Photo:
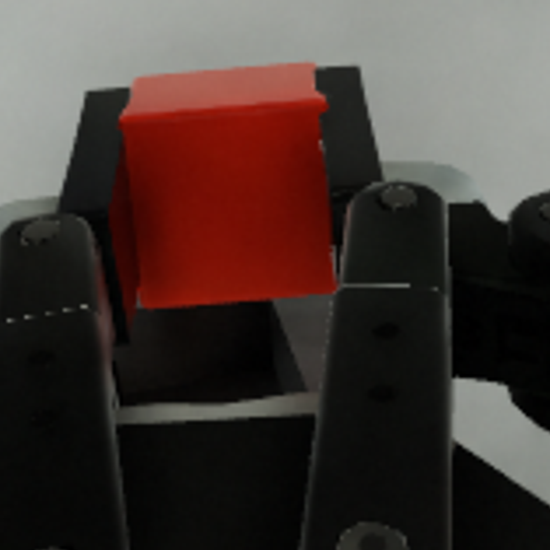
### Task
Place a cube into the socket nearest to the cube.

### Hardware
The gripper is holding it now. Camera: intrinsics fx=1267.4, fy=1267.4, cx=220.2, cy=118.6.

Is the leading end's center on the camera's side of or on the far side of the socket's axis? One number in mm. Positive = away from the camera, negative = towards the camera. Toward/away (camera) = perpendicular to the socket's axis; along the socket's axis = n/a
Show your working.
Leading end at x=241, y=270, socket at x=181, y=355
Gap along the axis ≈ 19.1 mm
Pushed straight in, it lands at x=252, y=373
Its miss has a component of 26.1 px towards the camera
Scale that way ≈ 3.46 px/mm
Offset = 26.1 / 3.46 = 7.5 mm
Answer: -7.5

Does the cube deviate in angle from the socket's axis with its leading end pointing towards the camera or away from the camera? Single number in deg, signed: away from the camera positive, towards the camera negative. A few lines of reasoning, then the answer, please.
Leading end at x=241, y=270
20 mm back along its center line: x=229, y=146
If it were straight, that would be at x=229, y=154
The difference has a component of 9.6 px away from the camera
At about 2.76 px/mm, that's 9.6 / 2.76 = 3.5 mm
Its rear end leans asin(3.5 / 20) = 10° that way, so its leading end points towards the camera
Answer: -10

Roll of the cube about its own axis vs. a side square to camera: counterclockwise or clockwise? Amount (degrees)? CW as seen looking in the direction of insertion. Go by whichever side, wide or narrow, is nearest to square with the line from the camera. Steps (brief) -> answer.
Across its leading end, its midline runs from x=146, y=278 to x=338, y=261
Square to the camera, that would run from x=145, y=279 to x=337, y=260
So it's rolled about 2° clockwise
Answer: 2° clockwise

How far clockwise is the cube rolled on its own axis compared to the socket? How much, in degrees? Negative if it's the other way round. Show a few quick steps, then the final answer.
Across its leading end, its midline runs from x=146, y=278 to x=338, y=261
Matched to the socket, that would run from x=146, y=284 to x=335, y=256
So it's rolled about 10° clockwise
Answer: 10
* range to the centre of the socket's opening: 21.5 cm
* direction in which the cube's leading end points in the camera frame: [0.10, 0.97, 0.22]
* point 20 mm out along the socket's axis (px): x=167, y=250
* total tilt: 10°
